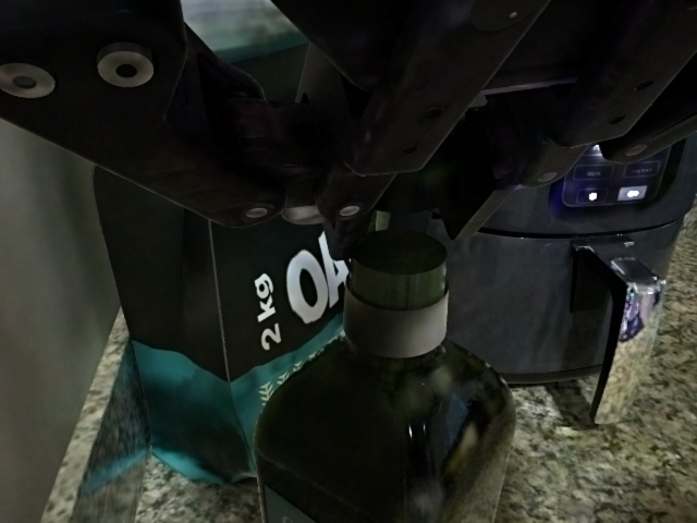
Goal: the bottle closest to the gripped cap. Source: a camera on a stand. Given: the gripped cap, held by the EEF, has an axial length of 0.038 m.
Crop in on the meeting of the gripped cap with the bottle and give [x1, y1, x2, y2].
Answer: [320, 130, 490, 300]
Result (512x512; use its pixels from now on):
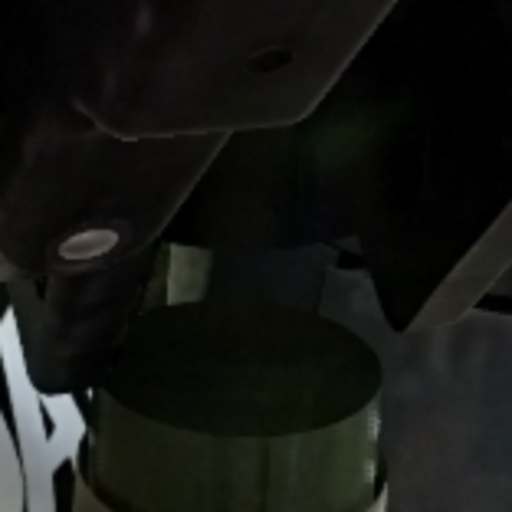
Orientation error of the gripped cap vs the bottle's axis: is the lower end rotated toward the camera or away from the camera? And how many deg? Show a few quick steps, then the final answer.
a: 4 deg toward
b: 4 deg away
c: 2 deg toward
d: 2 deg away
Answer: If it were straight, the gripped cap would be seen about 69° from end-on
It's seen about 65° from end-on
Its upper end leans 69 - 65 = 4° toward the camera, so its lower end points away from the camera
Final answer: b
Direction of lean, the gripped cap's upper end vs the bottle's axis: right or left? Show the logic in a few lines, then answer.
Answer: Lower end at (250, 168)
10 mm back along its center line: (250, 60)
If it were straight, that would be at (257, 58)
The difference has a component of 7.0 px left
At about 11.85 px/mm, that's 7.0 / 11.85 = 0.6 mm
Its upper end leans asin(0.6 / 10) = 3° that way, so its lower end points right
Final answer: left
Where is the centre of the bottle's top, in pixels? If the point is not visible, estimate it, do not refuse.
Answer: (236, 363)
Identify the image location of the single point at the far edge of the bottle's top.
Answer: (240, 299)
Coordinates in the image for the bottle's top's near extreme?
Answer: (232, 438)
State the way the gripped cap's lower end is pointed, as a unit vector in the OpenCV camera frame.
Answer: [0.06, 0.83, 0.55]
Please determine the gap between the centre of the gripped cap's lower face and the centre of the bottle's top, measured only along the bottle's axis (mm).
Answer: 19.6 mm
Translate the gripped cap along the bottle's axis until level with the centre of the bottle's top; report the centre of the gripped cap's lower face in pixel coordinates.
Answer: (238, 364)
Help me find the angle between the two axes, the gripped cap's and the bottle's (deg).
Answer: 5 deg
